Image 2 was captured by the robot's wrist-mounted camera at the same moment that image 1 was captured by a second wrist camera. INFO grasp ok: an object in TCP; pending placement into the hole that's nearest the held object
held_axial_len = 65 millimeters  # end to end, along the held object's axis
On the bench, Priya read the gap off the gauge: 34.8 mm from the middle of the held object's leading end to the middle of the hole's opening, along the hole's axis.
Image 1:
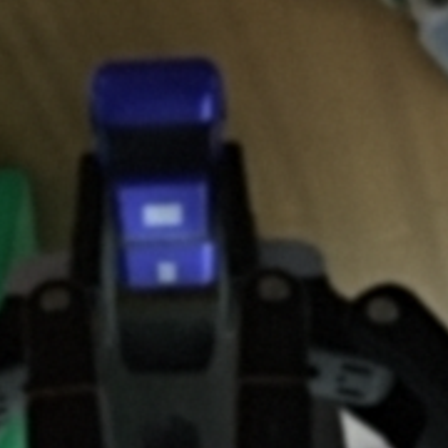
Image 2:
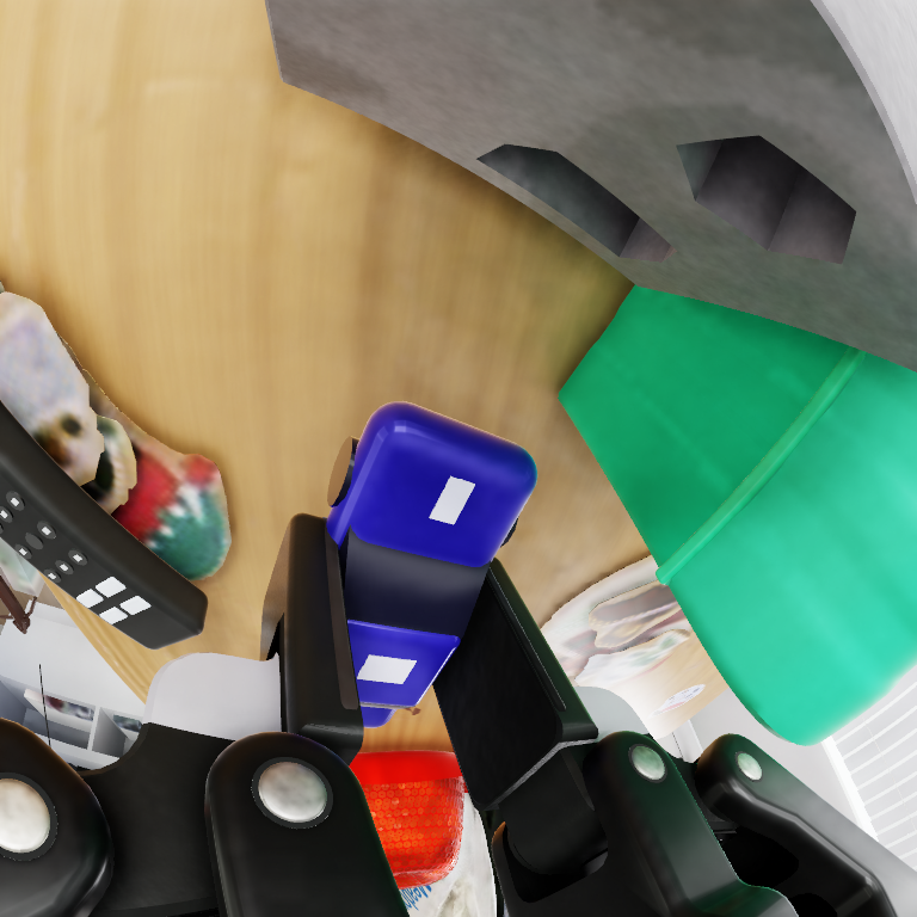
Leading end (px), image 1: [167, 277]
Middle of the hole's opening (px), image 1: [166, 346]
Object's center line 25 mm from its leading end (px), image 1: [163, 208]
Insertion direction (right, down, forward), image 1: [0.00, 0.70, 0.71]
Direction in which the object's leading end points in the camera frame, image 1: [0.02, 0.70, 0.71]
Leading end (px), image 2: [470, 427]
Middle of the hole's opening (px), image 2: [584, 206]
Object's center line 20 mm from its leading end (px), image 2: [410, 544]
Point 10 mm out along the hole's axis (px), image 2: [552, 265]
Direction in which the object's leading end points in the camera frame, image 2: [0.44, -0.85, -0.28]
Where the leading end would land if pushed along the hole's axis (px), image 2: [591, 201]
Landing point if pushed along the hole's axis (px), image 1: [169, 354]
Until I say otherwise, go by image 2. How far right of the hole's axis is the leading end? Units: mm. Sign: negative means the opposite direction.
0.5
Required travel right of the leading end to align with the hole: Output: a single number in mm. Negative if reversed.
-0.5
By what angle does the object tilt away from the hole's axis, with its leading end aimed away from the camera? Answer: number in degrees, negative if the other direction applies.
-1
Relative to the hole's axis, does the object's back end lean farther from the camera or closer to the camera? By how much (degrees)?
1° farther
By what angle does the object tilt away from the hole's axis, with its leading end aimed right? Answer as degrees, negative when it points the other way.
-1
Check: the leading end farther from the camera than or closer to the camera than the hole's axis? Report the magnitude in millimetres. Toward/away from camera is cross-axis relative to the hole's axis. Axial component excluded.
2.9 mm closer
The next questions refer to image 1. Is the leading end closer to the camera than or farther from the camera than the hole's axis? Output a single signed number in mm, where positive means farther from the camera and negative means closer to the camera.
-2.8
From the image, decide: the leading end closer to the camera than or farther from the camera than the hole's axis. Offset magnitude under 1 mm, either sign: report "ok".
Closer
